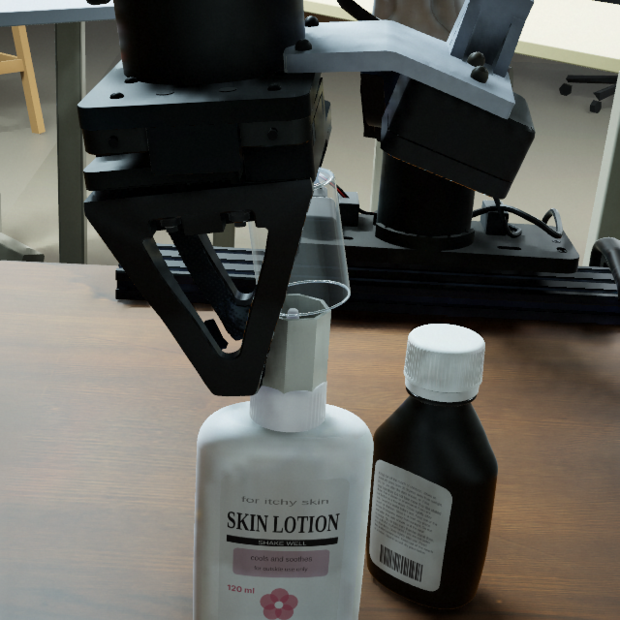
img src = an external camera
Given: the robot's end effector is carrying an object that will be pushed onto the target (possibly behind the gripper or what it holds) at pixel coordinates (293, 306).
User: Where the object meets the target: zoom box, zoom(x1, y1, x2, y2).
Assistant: zoom(220, 150, 420, 350)
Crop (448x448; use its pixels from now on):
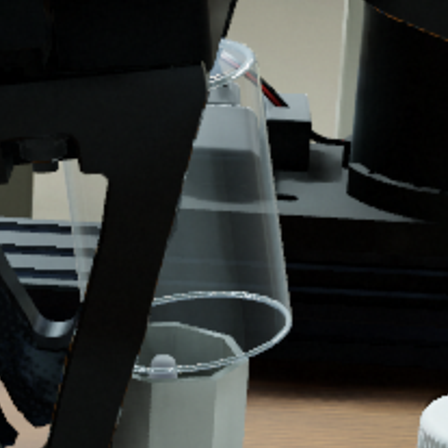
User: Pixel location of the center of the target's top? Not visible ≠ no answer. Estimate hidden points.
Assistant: (164, 351)
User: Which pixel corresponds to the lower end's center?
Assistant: (189, 333)
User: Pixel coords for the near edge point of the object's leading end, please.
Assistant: (188, 372)
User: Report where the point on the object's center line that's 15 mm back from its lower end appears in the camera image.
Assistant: (177, 239)
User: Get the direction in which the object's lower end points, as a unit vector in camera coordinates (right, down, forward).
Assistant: [0.12, 0.92, 0.37]
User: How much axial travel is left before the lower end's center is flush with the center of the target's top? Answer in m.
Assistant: 0.0035 m
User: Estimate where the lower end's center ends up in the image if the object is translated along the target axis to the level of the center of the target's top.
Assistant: (188, 354)
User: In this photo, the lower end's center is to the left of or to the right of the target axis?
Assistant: right
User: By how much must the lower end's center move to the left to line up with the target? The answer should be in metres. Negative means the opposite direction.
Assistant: 0.0036
